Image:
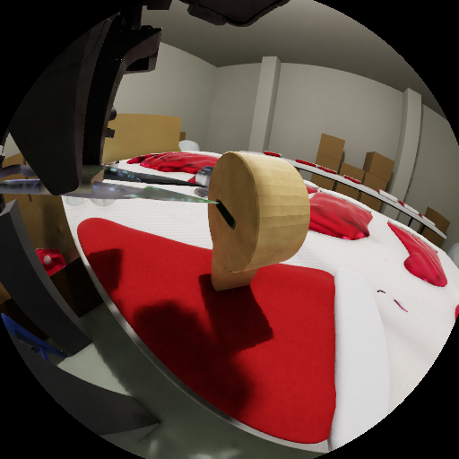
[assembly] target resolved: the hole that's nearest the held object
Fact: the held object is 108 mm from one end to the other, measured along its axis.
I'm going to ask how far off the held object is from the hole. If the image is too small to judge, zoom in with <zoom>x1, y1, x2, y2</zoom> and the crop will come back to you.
<zoom>60, 80, 290, 310</zoom>
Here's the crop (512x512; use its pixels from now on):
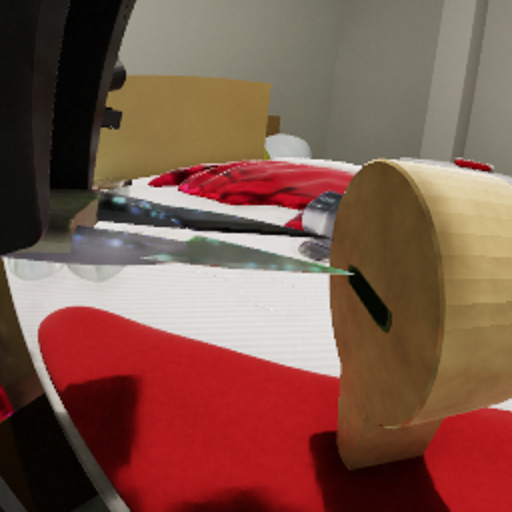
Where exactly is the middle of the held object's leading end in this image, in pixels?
(347, 256)
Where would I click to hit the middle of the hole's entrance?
(366, 294)
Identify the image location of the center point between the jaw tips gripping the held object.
(43, 223)
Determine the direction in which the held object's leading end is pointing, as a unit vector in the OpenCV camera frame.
[0.84, 0.06, 0.53]
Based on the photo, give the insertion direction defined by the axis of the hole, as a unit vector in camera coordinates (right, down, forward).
[0.91, -0.09, 0.40]
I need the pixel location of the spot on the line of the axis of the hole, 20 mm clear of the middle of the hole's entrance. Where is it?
(271, 300)
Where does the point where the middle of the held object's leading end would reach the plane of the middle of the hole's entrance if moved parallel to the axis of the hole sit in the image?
(374, 256)
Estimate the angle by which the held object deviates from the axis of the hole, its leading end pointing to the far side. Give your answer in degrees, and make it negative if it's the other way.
8
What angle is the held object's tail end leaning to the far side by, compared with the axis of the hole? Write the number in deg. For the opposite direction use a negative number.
-8
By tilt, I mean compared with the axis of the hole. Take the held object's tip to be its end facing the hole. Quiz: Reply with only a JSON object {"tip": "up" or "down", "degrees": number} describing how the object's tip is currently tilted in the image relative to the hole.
{"tip": "down", "degrees": 9}
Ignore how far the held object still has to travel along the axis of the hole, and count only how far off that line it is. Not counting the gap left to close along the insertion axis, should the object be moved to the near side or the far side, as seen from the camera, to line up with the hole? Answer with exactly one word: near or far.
far
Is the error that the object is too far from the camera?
No
